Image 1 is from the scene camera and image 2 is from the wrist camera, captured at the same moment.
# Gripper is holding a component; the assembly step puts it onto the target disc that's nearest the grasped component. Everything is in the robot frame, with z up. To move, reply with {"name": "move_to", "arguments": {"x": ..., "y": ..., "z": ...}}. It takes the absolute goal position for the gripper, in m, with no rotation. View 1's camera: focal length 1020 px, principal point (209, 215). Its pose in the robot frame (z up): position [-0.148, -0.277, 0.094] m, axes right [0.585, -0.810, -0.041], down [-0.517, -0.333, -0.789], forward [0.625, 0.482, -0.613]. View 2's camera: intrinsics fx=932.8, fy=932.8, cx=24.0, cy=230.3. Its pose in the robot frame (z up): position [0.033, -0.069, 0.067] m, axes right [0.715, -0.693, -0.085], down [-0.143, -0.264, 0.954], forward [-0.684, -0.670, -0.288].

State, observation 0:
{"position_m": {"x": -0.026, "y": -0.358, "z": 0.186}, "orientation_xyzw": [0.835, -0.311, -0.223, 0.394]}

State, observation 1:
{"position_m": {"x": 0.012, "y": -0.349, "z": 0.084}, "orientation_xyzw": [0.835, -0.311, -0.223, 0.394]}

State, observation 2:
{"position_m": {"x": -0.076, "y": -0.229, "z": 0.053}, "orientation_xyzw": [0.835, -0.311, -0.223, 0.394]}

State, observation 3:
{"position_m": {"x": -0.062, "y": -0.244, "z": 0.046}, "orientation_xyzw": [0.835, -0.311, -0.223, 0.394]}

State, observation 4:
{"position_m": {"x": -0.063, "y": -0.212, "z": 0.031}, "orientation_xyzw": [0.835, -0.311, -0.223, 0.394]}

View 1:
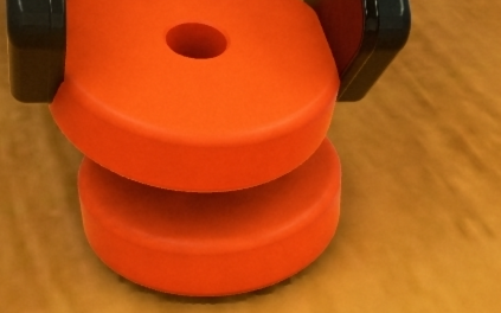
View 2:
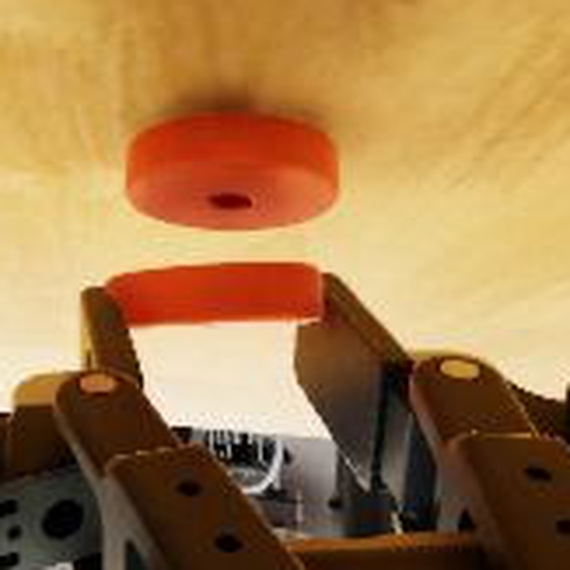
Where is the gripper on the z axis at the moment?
0.031 m
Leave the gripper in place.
{"name": "move_to", "arguments": {"x": -0.063, "y": -0.212, "z": 0.031}}
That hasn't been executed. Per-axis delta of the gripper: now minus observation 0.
{"x": -0.037, "y": 0.146, "z": -0.155}
